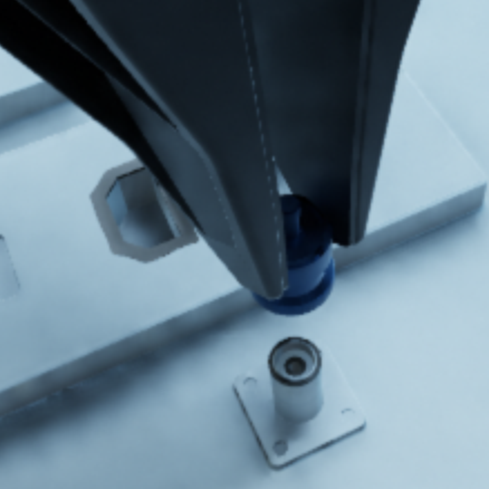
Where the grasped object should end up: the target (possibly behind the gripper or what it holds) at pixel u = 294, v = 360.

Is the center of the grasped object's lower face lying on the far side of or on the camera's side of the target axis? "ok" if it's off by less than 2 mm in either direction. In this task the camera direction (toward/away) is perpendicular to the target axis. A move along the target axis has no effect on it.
far side
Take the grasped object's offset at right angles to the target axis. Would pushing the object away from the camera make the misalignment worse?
Yes
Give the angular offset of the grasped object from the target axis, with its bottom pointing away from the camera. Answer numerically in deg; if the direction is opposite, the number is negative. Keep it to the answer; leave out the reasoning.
+3
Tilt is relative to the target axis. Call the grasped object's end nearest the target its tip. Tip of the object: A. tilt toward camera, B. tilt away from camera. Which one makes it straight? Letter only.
A
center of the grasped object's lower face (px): (291, 277)
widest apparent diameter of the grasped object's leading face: 87 px
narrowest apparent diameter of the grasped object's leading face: 77 px
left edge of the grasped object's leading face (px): (247, 281)
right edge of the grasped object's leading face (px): (334, 274)
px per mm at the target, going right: 6.4
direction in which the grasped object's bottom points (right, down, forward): [0.03, 0.59, 0.81]
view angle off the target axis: 26°
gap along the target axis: 7.6 mm
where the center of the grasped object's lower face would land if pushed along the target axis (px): (293, 301)
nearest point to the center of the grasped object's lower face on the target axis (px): (292, 337)
